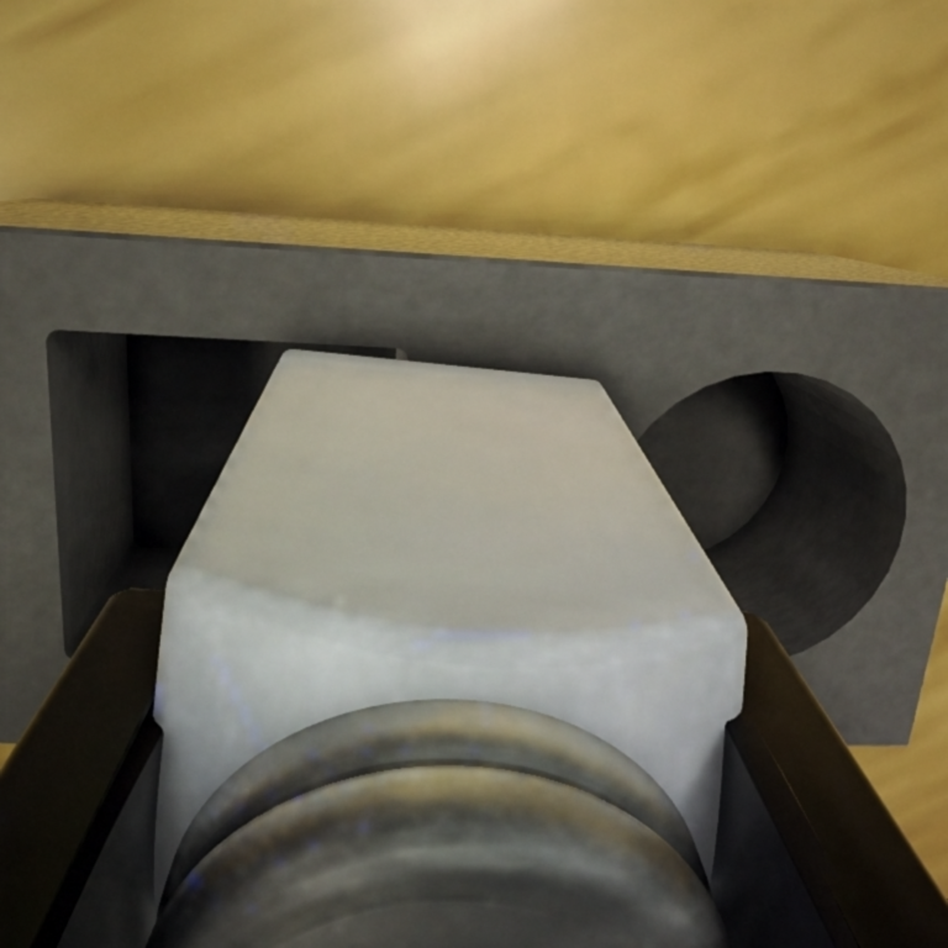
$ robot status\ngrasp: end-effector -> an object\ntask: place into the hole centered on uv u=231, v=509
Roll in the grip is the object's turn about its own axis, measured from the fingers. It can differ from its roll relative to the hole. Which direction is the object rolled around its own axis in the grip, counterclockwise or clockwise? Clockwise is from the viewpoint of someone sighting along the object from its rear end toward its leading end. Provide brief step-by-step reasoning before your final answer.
Across its leading end, its midline runs from (275, 498) to (577, 525)
Square in the fingers, that would run from (274, 504) to (578, 519)
So it's rolled about 2° clockwise
=> clockwise

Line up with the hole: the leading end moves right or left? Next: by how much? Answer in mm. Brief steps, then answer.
Leading end at (428, 512), hole at (231, 509)
Gap along the axis ≈ 2.5 mm
Pushed straight in, it lands at (427, 504)
Its miss has a component of 194.4 px right
Scale that way ≈ 8.96 px/mm
Offset = 194.4 / 8.96 = 21.7 mm
=> 21.7 mm left

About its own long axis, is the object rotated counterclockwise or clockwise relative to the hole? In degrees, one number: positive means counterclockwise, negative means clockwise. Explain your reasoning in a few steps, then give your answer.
Across its leading end, its midline runs from (275, 498) to (577, 525)
Matched to the hole, that would run from (274, 504) to (578, 519)
So it's rolled about 2° clockwise
=> -2

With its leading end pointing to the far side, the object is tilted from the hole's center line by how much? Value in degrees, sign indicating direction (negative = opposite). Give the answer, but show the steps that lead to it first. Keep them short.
Leading end at (428, 512)
50 mm back along its center line: (435, 832)
If it were straight, that would be at (477, 785)
The difference has a component of 52.0 px to the far side
At about 13.6 px/mm, that's 52.0 / 13.6 = 3.8 mm
Its rear end leans asin(3.8 / 50) = 4° that way, so its leading end points to the near side
=> -4

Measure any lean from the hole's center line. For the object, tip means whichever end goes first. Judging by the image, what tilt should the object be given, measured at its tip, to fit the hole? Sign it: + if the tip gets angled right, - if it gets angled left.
-2°
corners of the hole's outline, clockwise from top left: (45, 329), (408, 348), (391, 664), (64, 660)
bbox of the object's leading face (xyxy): [268, 346, 603, 656]
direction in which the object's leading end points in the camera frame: [-0.05, -0.37, 0.93]
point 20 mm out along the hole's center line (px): (202, 582)
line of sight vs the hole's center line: 21 deg
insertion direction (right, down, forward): [-0.11, -0.30, 0.95]
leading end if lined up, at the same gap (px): (228, 517)
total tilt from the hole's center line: 5 deg
